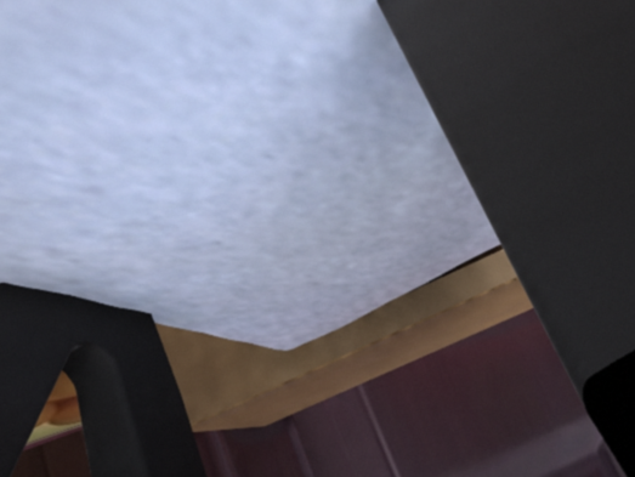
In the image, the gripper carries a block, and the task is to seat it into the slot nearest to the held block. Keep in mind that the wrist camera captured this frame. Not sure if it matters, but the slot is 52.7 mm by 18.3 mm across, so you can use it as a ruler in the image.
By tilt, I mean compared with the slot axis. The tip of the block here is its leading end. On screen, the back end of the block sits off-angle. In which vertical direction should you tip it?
Down
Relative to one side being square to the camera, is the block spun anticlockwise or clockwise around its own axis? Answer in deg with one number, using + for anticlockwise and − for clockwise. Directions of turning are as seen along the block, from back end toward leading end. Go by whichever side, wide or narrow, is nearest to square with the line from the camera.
-34.6
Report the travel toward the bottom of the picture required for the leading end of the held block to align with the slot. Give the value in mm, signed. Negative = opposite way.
-5.5
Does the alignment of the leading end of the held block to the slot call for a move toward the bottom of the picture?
no
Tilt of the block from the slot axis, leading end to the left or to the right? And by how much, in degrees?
right, 6.2°
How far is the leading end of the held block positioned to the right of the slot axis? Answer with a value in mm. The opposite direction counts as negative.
0.7
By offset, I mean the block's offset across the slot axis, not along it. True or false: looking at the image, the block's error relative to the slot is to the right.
True
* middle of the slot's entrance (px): (422, 233)
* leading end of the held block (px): (401, 246)
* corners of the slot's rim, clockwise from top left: (284, 249), (533, 125), (578, 214), (315, 335)
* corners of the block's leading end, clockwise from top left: (262, 270), (523, 128), (568, 217), (288, 356)
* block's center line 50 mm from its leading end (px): (216, 135)
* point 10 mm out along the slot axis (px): (407, 221)
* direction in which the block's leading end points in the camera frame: [0.43, 0.24, 0.87]
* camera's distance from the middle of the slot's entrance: 13.7 cm
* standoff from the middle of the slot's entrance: 16.0 mm
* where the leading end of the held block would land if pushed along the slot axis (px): (426, 262)
